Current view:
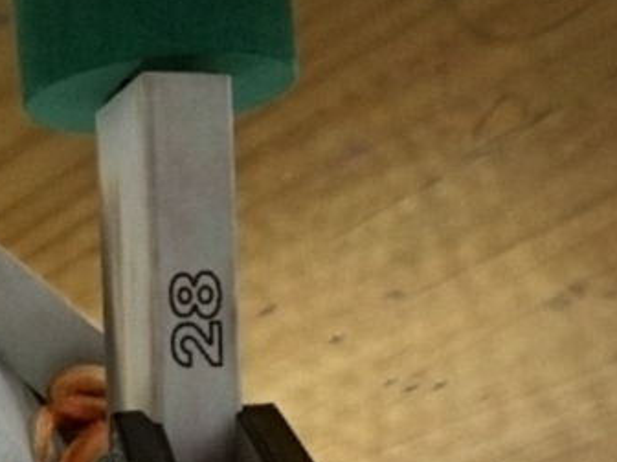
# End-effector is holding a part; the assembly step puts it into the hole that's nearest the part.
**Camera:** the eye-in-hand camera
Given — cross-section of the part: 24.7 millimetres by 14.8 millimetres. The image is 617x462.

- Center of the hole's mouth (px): (158, 98)
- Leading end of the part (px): (159, 93)
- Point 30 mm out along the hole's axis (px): (173, 273)
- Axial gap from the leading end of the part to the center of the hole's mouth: 1.8 mm
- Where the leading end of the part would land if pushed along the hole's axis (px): (158, 82)
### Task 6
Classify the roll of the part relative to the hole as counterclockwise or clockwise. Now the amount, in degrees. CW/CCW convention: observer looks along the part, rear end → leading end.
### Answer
Clockwise, 10.5 degrees
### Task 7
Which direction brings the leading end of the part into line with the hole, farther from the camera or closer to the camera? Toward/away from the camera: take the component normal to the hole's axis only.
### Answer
Farther
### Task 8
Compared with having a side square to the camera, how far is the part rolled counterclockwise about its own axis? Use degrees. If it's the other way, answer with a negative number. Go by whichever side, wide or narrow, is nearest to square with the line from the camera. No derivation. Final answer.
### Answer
-20.9
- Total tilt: 3.0 degrees
